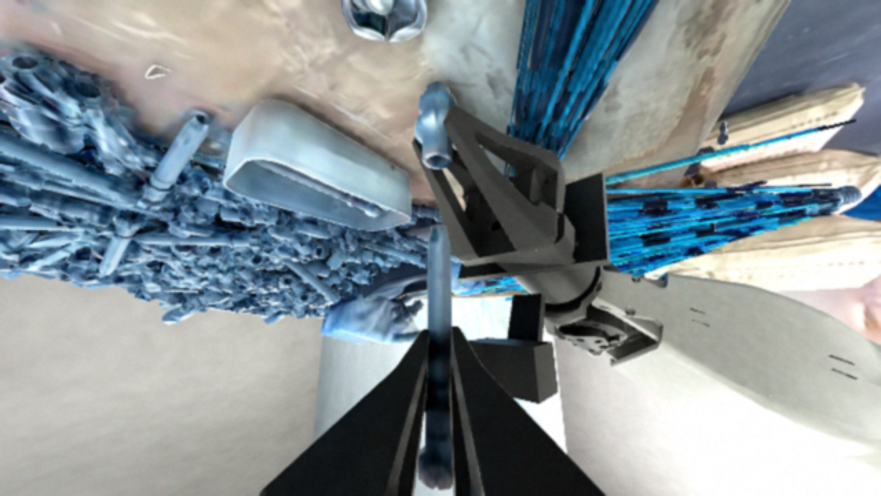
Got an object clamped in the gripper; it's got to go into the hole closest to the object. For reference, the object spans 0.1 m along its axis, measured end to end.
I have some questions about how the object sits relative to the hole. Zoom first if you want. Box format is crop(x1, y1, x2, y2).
crop(300, 120, 530, 350)
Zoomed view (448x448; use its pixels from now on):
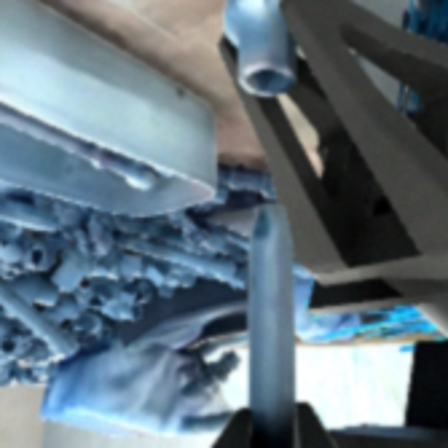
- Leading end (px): (270, 207)
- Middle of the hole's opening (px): (267, 81)
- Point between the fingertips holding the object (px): (272, 427)
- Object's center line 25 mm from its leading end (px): (271, 312)
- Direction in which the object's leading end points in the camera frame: [-0.01, -0.98, 0.22]
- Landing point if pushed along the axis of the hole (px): (269, 80)
